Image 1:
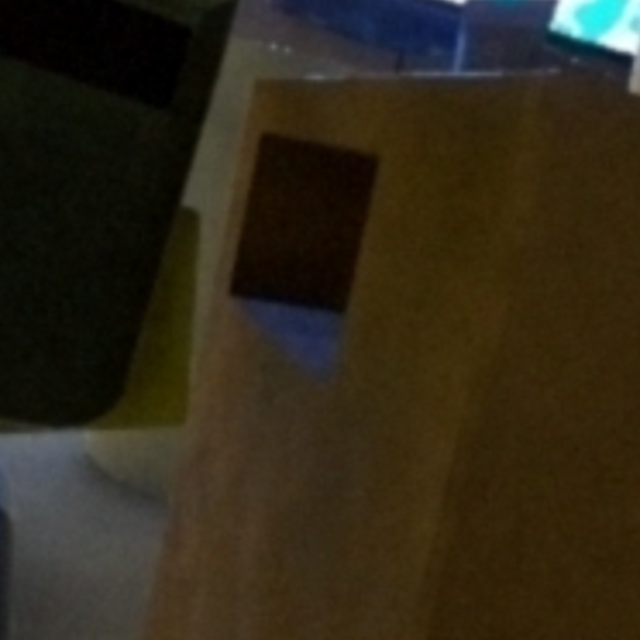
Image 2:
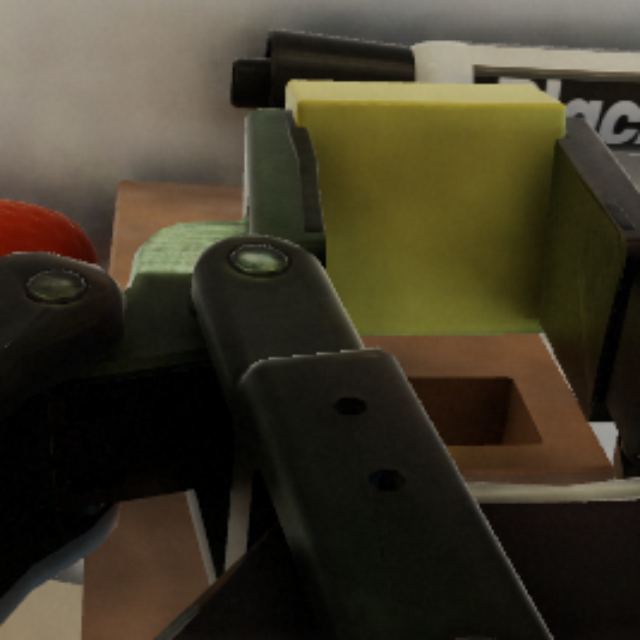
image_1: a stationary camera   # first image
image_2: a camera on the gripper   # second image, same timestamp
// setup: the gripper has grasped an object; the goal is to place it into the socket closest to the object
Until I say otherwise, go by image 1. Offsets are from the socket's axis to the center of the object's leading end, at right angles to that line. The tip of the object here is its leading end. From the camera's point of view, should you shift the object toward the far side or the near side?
The near side
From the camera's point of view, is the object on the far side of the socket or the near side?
The far side
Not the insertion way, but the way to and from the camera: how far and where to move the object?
1.8 mm closer to the camera
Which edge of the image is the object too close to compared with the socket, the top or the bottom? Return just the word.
bottom
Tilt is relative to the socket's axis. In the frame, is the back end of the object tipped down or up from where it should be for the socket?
down
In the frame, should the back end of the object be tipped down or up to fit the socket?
up
